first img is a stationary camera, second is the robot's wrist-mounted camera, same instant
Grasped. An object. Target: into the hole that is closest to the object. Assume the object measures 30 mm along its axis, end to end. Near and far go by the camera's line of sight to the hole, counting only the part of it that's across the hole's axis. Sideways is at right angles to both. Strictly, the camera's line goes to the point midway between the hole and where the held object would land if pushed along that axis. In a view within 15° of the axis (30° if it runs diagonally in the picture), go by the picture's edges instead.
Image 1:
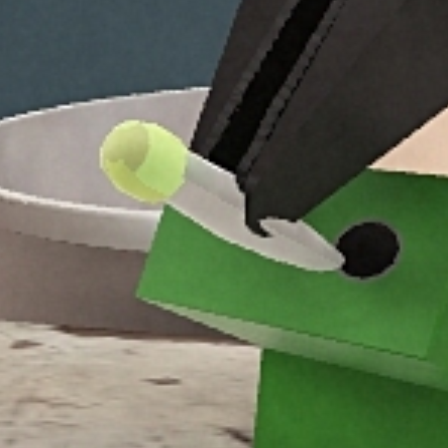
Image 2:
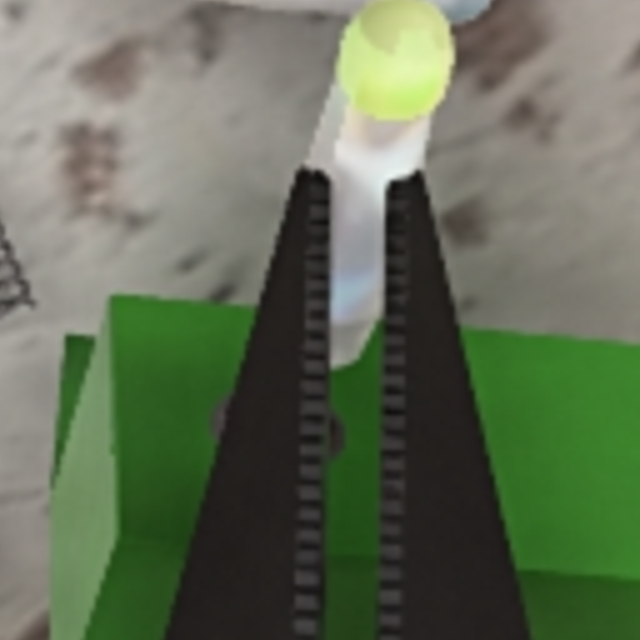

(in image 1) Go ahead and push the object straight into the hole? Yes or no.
No. Swing the object's rear end 5° away from the camera, pivoting on its leading end. Shift the object 3 mm up in the image and 1 mm toward the camera. Then slide it straight in.
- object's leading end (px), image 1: (323, 261)
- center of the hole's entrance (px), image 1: (366, 250)
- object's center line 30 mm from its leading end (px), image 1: (117, 142)
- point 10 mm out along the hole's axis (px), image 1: (305, 216)
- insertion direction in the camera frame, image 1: [0.59, 0.29, 0.75]
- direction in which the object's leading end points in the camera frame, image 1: [0.52, 0.28, 0.80]
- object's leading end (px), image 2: (314, 359)
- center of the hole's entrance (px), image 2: (278, 429)
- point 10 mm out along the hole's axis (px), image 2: (317, 329)
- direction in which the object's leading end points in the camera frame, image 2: [-0.09, 0.72, 0.69]
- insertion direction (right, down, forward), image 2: [-0.17, 0.72, 0.68]
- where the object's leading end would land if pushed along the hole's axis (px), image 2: (300, 395)
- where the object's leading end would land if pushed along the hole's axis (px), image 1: (345, 272)
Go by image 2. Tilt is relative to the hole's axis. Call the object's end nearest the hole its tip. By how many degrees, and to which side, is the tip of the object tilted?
4° to the right
